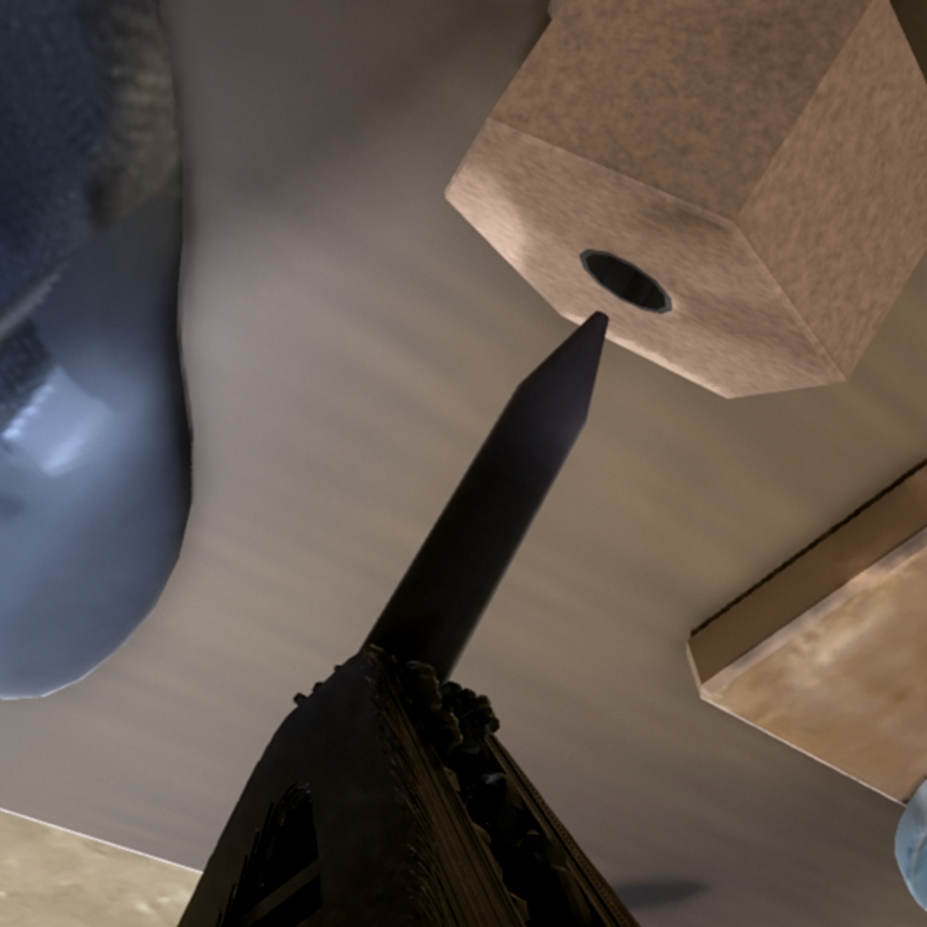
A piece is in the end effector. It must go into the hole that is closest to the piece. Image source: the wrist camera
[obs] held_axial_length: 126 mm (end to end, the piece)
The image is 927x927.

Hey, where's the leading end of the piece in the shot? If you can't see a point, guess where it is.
[601, 315]
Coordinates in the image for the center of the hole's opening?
[625, 282]
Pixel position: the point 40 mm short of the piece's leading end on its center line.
[432, 614]
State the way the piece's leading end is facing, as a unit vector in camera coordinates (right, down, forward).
[0.49, -0.84, 0.23]
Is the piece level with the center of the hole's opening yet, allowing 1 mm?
No
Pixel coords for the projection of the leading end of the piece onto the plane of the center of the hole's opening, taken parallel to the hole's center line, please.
[627, 274]
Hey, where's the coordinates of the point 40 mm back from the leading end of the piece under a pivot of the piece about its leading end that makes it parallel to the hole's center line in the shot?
[417, 605]
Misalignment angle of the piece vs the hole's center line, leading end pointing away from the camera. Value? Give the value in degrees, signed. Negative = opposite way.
8
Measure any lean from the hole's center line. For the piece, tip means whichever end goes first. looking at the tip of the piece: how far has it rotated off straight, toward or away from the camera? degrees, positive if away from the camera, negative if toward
+8°
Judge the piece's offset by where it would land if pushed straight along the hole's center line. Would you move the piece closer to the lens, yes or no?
No
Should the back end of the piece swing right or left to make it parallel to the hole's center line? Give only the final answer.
Left
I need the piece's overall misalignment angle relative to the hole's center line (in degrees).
8 degrees
